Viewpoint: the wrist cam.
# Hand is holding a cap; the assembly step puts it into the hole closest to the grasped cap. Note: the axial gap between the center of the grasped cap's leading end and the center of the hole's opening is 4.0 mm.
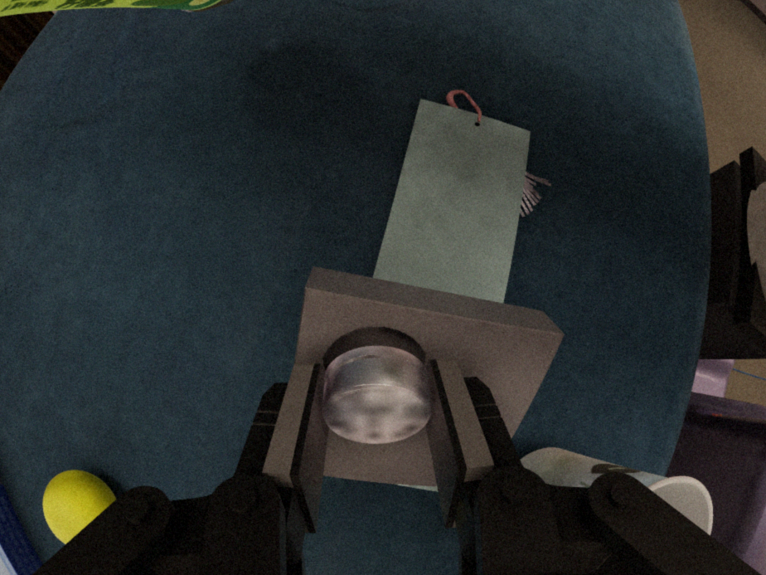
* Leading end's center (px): [376, 381]
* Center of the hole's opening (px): [374, 374]
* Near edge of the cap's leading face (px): [374, 345]
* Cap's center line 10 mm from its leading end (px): [376, 412]
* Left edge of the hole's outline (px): [320, 376]
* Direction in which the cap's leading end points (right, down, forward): [-0.03, -0.57, 0.82]
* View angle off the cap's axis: 50°
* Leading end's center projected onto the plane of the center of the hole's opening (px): [375, 372]
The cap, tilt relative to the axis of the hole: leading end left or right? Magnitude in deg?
Right, 1°
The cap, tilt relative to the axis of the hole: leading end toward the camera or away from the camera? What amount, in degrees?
Toward, 13°
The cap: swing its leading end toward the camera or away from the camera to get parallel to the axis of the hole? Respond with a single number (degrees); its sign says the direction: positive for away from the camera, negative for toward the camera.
13
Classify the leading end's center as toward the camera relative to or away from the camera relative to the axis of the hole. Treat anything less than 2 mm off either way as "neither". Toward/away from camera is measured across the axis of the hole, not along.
neither
